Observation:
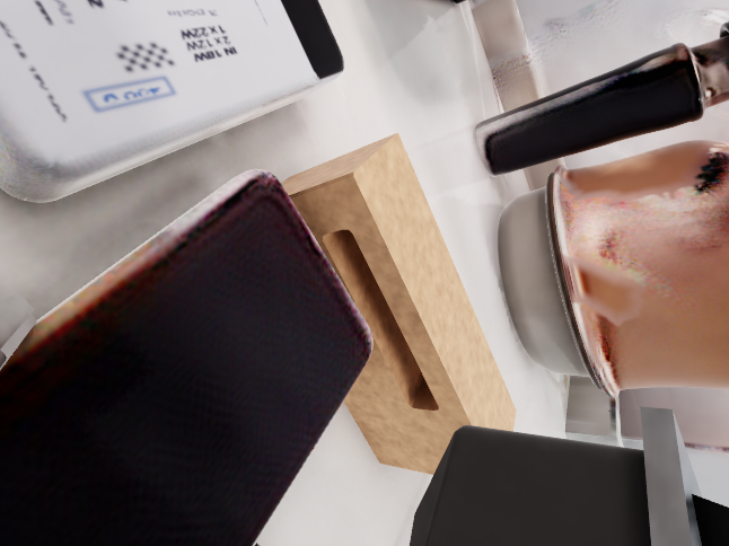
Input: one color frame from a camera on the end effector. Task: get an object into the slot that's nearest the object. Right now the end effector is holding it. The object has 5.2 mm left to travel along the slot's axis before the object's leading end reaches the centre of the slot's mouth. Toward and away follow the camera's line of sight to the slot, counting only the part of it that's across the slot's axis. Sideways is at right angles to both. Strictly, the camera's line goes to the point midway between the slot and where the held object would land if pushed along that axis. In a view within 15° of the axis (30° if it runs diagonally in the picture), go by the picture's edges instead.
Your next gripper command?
Swing the object's back end 10 degrees toward the camera, pivoting on its leading end. Shift the object 31 mm right and 15 mm away from the camera. Then push it straight in.
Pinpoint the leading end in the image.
(321, 258)
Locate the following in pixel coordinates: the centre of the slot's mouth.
(383, 327)
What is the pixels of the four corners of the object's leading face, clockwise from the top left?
(258, 174), (274, 168), (376, 333), (358, 331)
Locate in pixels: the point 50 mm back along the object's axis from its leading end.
(215, 377)
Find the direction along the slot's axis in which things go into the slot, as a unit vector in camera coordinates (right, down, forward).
[0.50, -0.49, 0.72]
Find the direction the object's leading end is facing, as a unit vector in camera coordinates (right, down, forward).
[0.57, -0.58, 0.58]
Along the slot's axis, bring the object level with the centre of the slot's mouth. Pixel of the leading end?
(328, 250)
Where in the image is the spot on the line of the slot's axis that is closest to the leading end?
(377, 337)
